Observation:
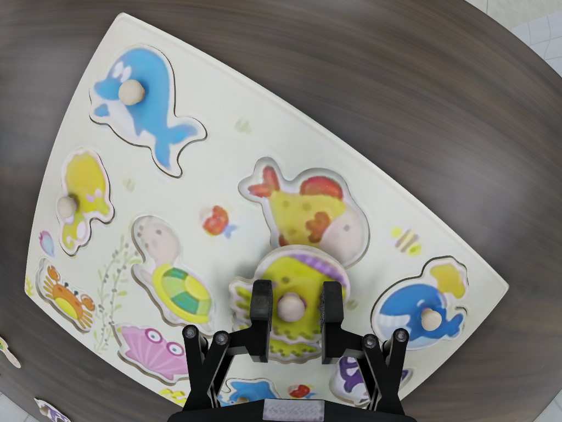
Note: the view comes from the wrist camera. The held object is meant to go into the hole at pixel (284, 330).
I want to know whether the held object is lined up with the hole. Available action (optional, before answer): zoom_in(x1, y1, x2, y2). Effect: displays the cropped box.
zoom_in(120, 70, 440, 390)
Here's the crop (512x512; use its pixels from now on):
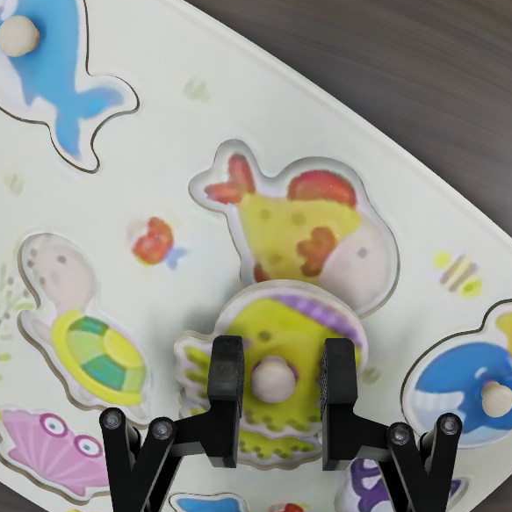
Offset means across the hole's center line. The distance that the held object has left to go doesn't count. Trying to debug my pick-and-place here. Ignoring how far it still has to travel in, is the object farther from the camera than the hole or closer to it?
Closer
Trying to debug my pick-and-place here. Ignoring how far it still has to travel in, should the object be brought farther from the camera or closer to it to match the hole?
Farther
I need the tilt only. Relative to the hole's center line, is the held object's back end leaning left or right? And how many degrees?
left, 2°
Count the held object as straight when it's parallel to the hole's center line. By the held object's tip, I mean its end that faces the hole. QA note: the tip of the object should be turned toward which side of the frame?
Left
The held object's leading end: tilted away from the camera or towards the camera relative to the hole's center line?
towards
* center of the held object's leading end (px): (272, 368)
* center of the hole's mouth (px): (262, 417)
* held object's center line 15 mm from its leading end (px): (271, 398)
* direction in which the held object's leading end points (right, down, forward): [0.05, -0.30, 0.95]
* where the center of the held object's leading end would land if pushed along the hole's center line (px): (272, 348)
